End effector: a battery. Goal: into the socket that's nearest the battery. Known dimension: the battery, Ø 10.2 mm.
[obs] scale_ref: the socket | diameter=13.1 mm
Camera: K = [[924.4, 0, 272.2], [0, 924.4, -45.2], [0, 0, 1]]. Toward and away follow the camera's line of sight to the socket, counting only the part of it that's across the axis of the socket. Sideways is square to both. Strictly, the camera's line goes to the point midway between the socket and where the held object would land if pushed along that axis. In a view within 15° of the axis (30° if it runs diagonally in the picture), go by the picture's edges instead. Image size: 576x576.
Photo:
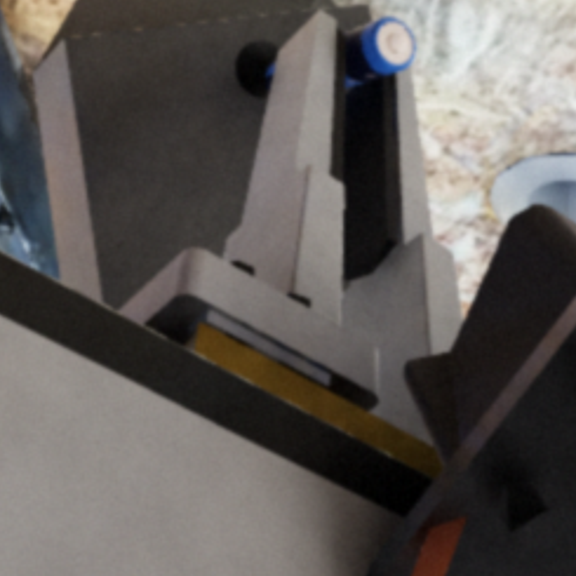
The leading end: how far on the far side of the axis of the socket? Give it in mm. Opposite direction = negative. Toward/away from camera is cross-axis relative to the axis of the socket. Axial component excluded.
+1.2
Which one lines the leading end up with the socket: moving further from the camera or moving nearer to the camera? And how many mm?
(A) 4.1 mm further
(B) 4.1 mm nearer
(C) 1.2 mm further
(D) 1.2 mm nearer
D
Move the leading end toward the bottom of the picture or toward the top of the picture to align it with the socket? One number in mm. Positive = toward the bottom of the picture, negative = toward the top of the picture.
-4.8
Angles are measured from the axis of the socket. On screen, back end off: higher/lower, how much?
Lower, 3°
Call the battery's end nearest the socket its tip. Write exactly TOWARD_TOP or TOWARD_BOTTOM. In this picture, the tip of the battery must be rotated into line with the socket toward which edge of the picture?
TOWARD_BOTTOM
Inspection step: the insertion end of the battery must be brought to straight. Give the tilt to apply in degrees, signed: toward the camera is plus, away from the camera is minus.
-4°
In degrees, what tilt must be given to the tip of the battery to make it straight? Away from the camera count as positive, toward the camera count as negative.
+4°
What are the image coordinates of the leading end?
(283, 83)
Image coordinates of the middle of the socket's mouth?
(262, 69)
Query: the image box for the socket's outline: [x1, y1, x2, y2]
[235, 40, 289, 98]
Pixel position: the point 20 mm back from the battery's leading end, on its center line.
(332, 65)
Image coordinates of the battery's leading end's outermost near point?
(265, 92)
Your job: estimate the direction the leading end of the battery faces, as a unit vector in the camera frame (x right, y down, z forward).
[-0.48, 0.29, 0.83]
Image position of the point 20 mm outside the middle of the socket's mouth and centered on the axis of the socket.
(300, 49)
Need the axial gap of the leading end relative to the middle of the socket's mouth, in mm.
4.1 mm
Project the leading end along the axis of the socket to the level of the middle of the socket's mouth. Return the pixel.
(276, 86)
